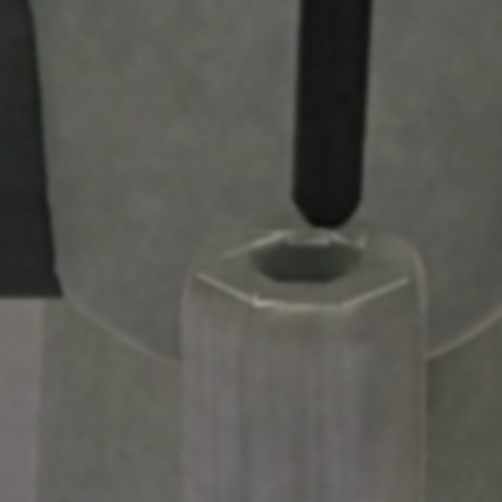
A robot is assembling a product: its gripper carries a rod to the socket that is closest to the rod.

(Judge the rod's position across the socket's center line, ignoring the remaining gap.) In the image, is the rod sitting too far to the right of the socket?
Yes
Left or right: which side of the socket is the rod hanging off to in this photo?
right
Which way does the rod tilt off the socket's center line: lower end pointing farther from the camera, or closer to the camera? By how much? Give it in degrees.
closer, 0.7°
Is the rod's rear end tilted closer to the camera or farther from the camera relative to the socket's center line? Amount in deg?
farther, 0.7°
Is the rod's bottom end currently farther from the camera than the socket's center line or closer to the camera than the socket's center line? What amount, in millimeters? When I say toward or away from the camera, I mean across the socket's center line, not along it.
farther, 2 mm
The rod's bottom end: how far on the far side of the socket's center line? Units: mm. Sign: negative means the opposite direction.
2
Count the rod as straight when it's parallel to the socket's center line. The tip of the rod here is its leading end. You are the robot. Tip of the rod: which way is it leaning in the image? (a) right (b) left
b
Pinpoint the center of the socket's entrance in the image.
(305, 257)
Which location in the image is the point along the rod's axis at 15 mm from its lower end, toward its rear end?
(332, 83)
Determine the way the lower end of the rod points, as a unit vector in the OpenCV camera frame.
[-0.06, 0.90, 0.43]
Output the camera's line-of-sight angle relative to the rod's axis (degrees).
65.4°
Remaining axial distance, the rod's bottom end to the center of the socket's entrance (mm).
3 mm
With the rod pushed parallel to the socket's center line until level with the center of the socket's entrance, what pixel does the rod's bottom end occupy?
(326, 250)
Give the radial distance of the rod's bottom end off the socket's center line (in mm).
3 mm
